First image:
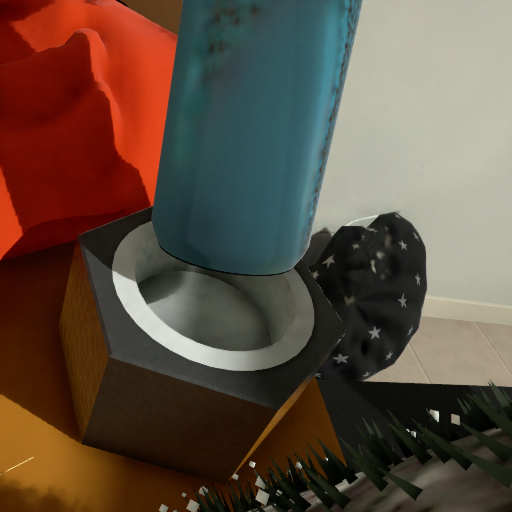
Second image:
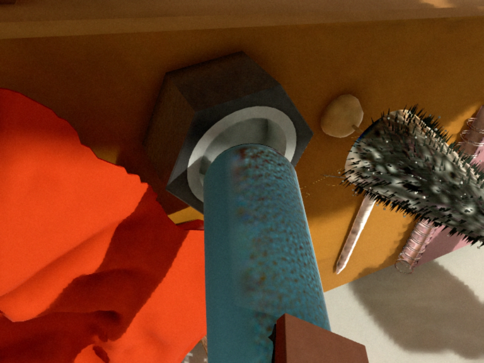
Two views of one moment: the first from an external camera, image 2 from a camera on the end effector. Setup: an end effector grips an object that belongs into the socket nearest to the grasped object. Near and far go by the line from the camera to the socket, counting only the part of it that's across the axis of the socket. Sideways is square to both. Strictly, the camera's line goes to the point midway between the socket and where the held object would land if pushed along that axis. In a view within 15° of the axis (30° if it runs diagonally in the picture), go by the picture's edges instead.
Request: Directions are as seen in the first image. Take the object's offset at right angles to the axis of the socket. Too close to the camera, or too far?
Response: Too far.

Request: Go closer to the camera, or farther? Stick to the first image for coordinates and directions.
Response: Closer.

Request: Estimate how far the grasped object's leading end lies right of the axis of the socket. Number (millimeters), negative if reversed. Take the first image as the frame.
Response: -1.7

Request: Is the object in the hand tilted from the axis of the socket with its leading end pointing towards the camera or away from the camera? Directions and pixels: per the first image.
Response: towards

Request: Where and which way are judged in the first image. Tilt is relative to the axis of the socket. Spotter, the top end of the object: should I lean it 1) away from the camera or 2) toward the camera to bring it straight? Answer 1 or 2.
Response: 2

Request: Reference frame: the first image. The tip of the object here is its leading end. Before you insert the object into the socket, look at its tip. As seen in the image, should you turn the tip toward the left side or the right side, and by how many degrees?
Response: The left side, 13 degrees

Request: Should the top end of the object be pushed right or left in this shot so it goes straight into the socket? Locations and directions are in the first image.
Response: Right.
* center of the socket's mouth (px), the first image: (219,283)
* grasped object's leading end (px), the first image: (227,251)
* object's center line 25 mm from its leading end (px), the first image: (243,161)
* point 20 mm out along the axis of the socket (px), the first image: (243,230)
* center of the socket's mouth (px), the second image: (244,160)
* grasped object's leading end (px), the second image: (248,174)
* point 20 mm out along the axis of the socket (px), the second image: (264,185)
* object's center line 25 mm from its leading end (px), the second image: (253,214)
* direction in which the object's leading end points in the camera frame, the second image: [-0.07, -0.70, 0.71]
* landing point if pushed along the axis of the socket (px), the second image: (239,162)
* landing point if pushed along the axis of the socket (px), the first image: (215,276)
